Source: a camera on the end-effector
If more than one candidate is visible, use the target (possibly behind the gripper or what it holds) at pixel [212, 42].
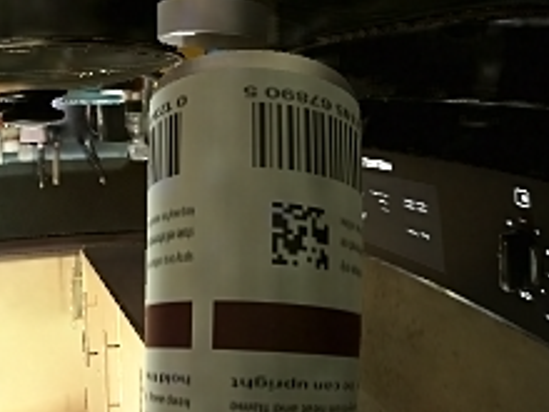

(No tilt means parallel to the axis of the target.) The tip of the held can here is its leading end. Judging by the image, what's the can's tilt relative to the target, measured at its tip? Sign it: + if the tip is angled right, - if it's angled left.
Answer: -2°
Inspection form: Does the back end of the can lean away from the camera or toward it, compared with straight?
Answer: The back end leans 20° toward the camera.
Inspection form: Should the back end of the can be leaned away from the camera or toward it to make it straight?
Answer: The back end should be leaned 20° away from the camera.
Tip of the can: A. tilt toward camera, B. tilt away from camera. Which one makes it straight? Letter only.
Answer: A
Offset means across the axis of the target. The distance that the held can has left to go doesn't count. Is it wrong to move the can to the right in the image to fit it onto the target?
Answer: Yes
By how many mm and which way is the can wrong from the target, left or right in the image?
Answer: 10 mm right
